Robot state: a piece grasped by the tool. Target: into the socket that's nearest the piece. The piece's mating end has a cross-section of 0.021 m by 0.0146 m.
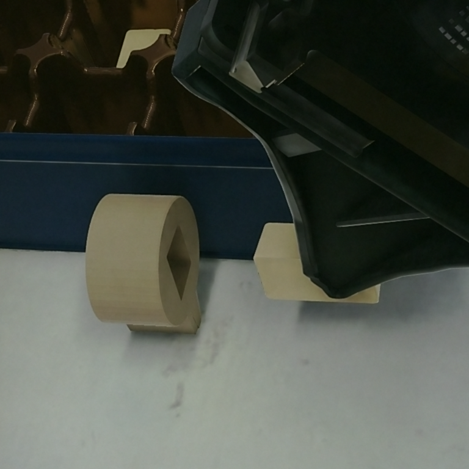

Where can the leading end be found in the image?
(263, 260)

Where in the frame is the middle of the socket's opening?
(179, 261)

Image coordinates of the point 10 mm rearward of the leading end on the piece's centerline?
(295, 261)

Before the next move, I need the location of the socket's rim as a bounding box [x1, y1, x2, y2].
[166, 223, 190, 299]

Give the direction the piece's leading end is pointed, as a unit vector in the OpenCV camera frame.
[-0.96, -0.02, 0.29]

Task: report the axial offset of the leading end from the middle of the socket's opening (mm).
30.6

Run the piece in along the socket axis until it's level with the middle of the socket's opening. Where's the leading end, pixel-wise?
(170, 256)

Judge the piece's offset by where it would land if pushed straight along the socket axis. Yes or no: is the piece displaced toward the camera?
Yes

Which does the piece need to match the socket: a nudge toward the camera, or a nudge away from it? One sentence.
It needs a nudge away from the camera.
